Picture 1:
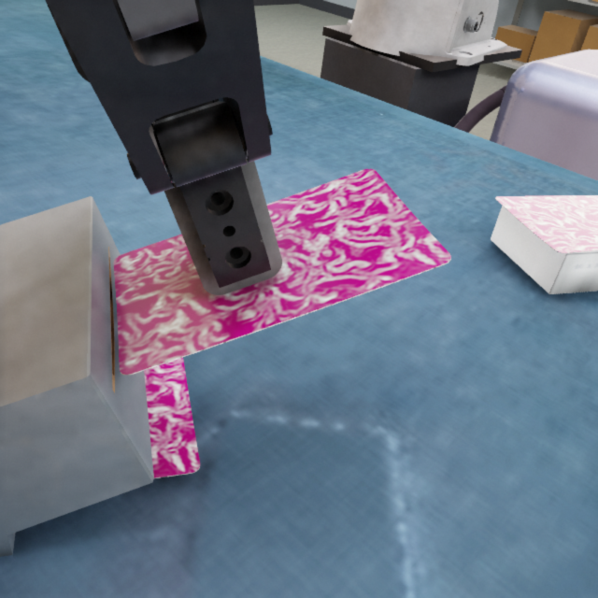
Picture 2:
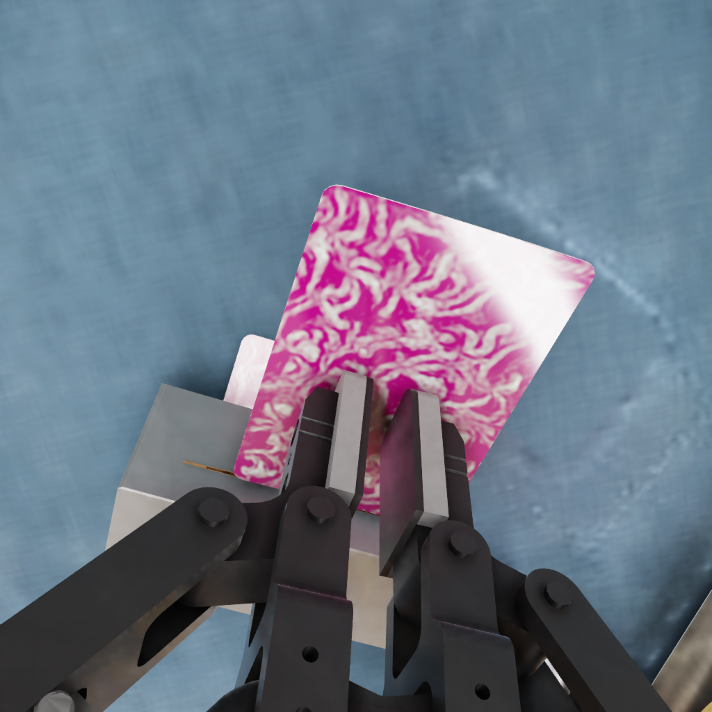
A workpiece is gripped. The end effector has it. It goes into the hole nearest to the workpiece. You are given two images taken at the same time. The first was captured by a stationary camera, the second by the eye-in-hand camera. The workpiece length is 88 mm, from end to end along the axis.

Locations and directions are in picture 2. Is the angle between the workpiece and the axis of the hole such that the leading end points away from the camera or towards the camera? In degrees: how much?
Away, 1°

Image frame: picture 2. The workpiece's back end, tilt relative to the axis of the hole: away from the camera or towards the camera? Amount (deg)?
Towards, 1°

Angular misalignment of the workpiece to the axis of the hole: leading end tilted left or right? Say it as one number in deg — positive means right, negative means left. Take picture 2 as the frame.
0
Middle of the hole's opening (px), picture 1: [111, 309]
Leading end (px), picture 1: [116, 310]
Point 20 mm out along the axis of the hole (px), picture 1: [178, 287]
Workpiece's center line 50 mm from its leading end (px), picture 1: [286, 251]
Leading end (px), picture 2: [337, 504]
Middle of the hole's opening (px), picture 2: [312, 494]
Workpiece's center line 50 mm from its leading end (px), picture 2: [401, 365]
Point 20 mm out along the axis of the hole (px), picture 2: [334, 444]
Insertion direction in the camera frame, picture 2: [-0.31, 0.74, 0.60]
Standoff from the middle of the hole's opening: 2.6 mm
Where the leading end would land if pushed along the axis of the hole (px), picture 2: [334, 510]
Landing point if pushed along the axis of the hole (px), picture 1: [107, 313]

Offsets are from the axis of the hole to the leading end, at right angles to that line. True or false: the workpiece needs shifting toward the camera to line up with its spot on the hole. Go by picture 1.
False

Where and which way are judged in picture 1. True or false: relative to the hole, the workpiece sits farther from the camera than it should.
False
